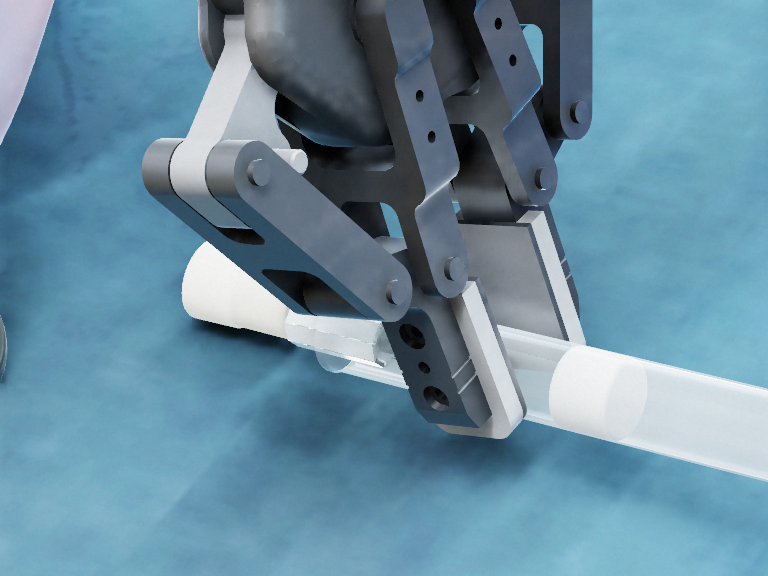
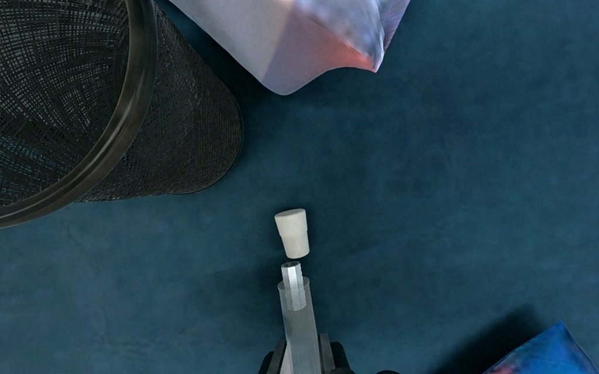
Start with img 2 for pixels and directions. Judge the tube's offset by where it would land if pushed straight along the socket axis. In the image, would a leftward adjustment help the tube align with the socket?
No
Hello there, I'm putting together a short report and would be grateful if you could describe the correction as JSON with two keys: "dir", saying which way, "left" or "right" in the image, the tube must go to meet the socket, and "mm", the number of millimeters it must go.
{"dir": "right", "mm": 6}
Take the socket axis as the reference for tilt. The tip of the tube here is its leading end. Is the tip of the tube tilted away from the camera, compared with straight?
Yes
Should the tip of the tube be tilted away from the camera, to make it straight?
No
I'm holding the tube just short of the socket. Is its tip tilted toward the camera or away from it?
Away from the camera.
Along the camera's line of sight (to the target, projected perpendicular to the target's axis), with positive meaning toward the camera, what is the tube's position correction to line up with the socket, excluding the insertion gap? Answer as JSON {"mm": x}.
{"mm": -2}
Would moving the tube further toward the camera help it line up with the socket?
No
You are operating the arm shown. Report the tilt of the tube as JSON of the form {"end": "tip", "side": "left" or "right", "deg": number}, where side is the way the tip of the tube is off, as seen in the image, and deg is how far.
{"end": "tip", "side": "right", "deg": 3}
